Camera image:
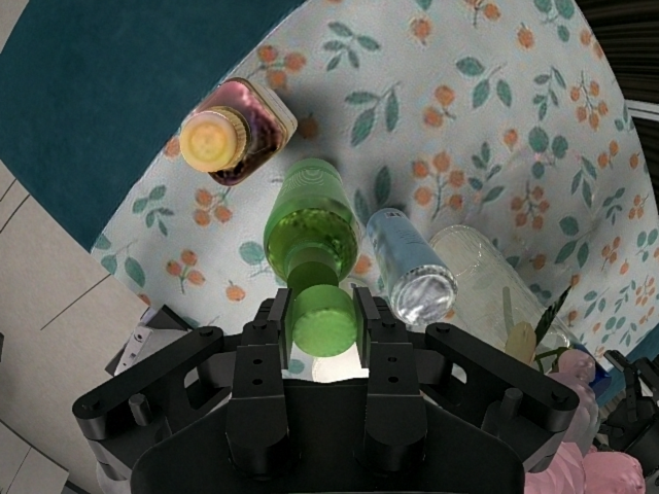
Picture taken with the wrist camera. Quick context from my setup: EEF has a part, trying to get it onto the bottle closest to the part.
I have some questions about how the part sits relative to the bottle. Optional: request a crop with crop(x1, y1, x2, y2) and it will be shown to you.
crop(260, 240, 370, 350)
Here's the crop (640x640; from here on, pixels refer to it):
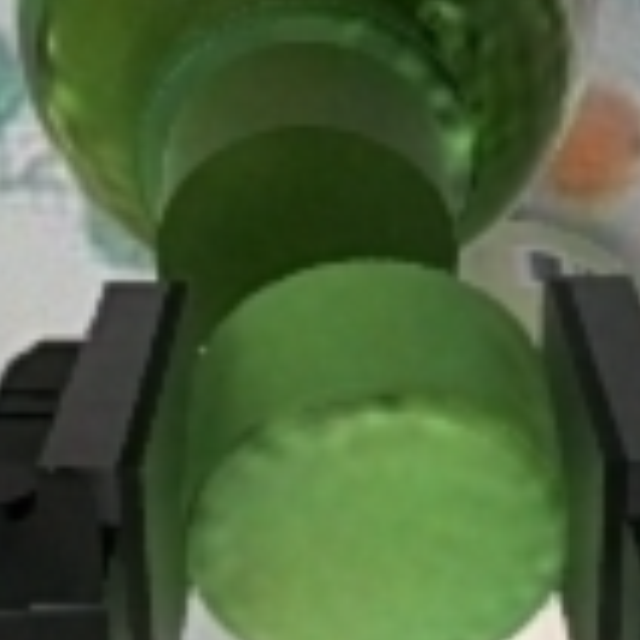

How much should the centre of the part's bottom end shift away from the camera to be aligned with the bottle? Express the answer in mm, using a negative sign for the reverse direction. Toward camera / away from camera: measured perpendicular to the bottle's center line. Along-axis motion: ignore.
-6

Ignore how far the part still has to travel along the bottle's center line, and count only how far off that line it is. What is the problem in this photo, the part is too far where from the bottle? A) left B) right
B

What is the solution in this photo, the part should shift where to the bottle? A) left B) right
A

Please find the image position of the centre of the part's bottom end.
(368, 411)

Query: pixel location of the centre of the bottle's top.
(306, 260)

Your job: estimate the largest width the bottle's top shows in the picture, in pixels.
304 px

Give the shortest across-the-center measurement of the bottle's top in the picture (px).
257 px

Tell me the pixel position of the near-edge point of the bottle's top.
(301, 124)

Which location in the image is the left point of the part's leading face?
(186, 417)

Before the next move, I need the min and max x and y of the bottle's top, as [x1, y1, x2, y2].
[155, 126, 458, 385]

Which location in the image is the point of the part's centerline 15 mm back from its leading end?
(377, 528)

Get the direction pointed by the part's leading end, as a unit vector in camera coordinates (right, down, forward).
[-0.06, -0.42, 0.91]

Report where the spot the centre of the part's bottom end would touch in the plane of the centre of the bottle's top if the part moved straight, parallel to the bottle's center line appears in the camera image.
(363, 313)
